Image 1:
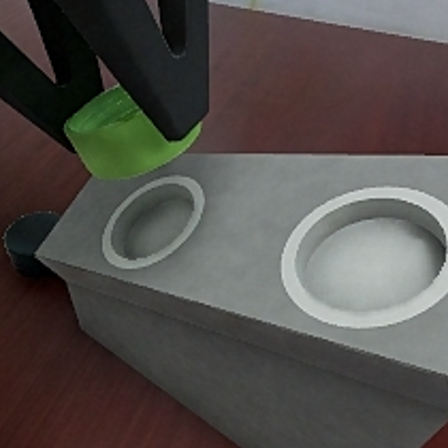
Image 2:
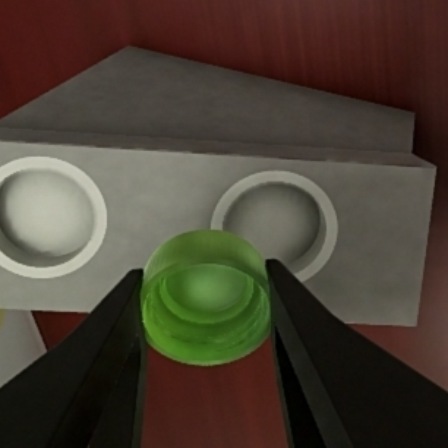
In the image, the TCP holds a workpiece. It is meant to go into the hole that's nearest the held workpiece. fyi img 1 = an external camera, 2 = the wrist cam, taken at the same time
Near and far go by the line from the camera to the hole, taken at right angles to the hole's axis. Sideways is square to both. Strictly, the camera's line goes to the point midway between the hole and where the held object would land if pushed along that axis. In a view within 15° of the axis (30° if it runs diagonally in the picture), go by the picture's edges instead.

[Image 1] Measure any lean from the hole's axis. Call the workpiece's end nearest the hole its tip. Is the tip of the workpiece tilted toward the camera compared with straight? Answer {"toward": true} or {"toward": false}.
{"toward": true}

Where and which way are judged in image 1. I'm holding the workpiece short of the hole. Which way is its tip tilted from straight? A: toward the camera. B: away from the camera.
A

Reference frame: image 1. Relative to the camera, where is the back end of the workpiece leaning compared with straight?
Away from the camera

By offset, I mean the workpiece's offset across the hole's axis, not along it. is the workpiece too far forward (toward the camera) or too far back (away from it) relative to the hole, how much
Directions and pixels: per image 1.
too far forward, 18.2 mm

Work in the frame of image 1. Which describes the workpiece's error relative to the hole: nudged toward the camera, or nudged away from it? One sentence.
It's nudged toward the camera.

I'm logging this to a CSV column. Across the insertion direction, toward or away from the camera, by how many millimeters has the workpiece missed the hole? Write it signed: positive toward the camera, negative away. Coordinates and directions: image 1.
18.2

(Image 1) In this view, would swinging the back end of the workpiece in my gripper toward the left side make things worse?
No

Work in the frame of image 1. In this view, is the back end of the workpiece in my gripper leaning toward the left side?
No

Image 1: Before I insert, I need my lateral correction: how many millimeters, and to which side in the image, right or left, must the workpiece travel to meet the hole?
11.7 mm, left

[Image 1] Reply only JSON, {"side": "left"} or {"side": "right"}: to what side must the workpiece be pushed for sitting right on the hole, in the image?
{"side": "left"}
